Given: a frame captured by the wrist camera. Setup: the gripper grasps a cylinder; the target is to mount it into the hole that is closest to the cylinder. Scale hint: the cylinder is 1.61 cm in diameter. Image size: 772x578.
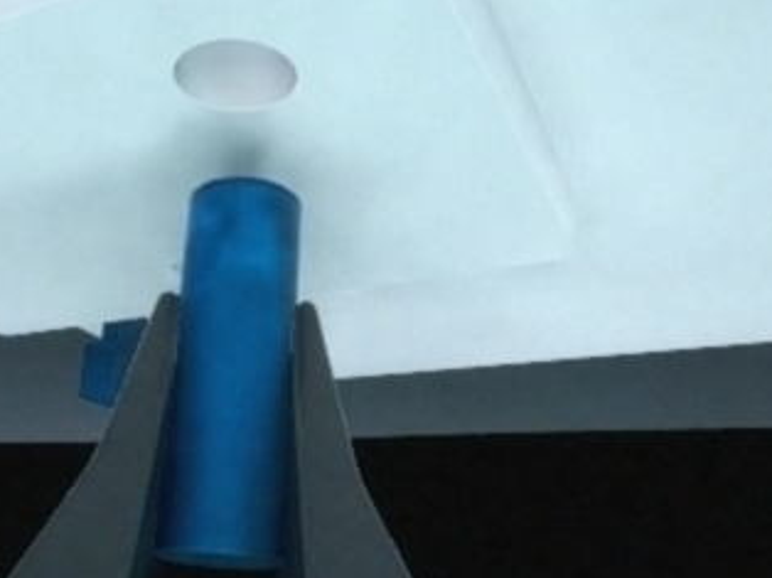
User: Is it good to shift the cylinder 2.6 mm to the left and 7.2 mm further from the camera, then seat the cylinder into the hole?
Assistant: Not yet. That move goes the wrong way. Tilt the cylinder's rear end 3° further from the camera, pivoting on its leading end. Move the cylinder 2.6 mm to the left and 7.2 mm nearer to the camera. Then guide it straight in.

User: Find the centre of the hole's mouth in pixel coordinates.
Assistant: [235, 78]

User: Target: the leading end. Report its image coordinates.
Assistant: [245, 203]

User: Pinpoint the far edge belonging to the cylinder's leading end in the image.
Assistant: [243, 229]

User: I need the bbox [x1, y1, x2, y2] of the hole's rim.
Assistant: [174, 40, 296, 111]

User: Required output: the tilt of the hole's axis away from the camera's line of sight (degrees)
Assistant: 57°

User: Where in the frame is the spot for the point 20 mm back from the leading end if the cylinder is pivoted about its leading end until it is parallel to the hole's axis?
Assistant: [237, 337]

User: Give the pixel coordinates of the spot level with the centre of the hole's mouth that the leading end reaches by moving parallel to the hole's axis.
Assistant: [251, 107]

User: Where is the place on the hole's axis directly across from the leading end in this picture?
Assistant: [228, 178]
